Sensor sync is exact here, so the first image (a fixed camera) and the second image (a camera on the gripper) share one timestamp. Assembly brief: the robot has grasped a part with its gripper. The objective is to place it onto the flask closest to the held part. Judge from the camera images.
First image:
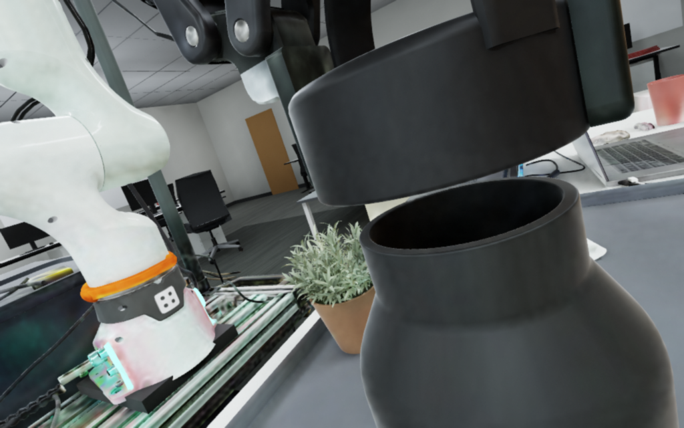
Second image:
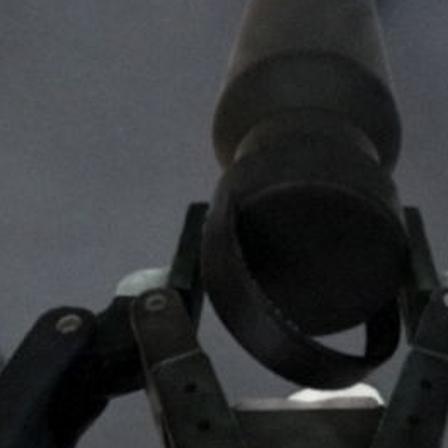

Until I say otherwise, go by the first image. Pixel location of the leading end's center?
[438, 162]

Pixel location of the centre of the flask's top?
[456, 209]

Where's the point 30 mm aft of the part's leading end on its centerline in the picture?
[404, 31]

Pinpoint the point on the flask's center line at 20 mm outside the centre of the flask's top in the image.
[437, 131]

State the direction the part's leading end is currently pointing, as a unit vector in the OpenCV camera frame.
[0.31, 0.93, 0.21]

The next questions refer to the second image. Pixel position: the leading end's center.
[306, 216]

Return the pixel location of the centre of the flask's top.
[306, 200]

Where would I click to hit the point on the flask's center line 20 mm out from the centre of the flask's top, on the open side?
[305, 239]

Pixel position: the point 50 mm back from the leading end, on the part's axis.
[306, 344]

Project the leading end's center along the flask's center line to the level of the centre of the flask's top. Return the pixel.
[307, 191]

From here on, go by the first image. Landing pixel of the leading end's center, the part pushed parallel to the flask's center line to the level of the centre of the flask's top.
[452, 214]

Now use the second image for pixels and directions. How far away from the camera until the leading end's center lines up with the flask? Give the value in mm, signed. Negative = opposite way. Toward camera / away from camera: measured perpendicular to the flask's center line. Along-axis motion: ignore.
+3.5

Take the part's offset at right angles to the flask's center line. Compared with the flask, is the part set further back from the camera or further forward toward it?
Further forward

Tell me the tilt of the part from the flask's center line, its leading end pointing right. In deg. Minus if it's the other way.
-1
